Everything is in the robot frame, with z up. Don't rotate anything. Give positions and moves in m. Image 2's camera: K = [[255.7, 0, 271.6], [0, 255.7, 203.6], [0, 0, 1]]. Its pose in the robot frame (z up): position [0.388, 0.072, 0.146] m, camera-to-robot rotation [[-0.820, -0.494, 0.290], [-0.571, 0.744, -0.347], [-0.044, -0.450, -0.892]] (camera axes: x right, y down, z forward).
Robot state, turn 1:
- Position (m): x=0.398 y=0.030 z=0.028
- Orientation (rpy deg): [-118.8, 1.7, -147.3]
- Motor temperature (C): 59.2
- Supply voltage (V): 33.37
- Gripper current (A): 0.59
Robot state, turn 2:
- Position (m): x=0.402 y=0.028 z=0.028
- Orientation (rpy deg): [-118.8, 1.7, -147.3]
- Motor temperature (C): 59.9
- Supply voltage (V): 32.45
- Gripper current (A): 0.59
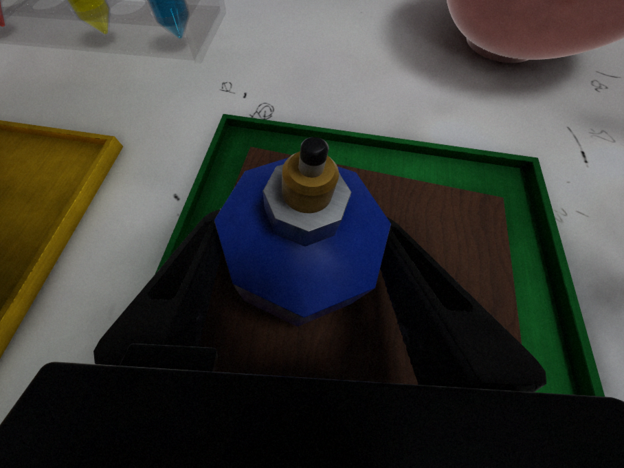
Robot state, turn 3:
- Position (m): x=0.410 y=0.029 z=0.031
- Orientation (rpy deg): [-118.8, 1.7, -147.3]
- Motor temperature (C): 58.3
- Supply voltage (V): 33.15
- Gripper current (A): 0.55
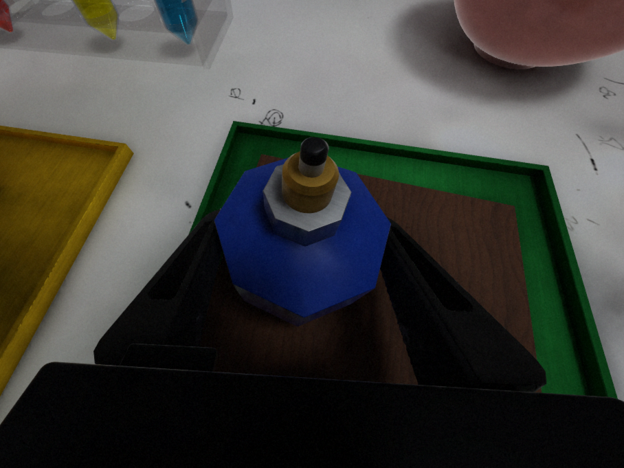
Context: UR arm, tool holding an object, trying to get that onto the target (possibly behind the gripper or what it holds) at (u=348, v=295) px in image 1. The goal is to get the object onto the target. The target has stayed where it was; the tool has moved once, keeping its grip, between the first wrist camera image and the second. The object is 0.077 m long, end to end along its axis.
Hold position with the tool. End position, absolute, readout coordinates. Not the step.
x=0.410 y=0.029 z=0.031
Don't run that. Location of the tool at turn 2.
x=0.402 y=0.028 z=0.028
